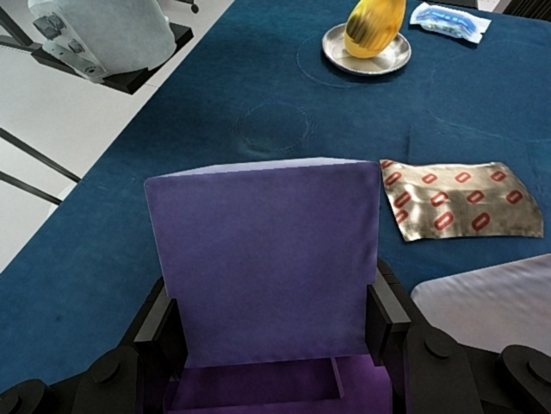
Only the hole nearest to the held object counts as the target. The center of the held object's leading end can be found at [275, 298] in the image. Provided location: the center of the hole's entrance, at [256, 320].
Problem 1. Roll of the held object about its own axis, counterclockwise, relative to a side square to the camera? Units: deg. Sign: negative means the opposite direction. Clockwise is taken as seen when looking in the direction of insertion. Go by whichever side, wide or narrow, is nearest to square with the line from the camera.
-2

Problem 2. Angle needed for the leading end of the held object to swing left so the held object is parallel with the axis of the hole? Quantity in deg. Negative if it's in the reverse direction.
-2

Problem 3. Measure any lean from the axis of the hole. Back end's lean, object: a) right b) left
a

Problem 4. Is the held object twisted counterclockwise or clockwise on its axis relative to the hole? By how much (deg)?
0°

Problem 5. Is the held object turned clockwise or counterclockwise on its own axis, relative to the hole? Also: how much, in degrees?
0°

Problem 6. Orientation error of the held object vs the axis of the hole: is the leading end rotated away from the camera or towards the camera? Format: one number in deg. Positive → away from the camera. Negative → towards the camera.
-7

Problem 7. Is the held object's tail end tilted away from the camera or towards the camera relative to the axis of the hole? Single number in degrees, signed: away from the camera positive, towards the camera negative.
7

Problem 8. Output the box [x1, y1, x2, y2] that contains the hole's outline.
[156, 270, 345, 411]

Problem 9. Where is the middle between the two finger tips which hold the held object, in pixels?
[272, 267]

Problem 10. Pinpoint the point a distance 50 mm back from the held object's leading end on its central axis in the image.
[268, 207]

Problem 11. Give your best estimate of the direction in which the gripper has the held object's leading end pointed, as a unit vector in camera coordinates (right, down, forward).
[0.07, 0.97, 0.25]

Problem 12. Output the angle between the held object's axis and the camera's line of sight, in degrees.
52°

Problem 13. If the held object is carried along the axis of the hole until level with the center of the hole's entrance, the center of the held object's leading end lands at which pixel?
[277, 316]

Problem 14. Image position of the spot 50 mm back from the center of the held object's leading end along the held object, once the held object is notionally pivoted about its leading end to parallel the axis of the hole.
[266, 211]
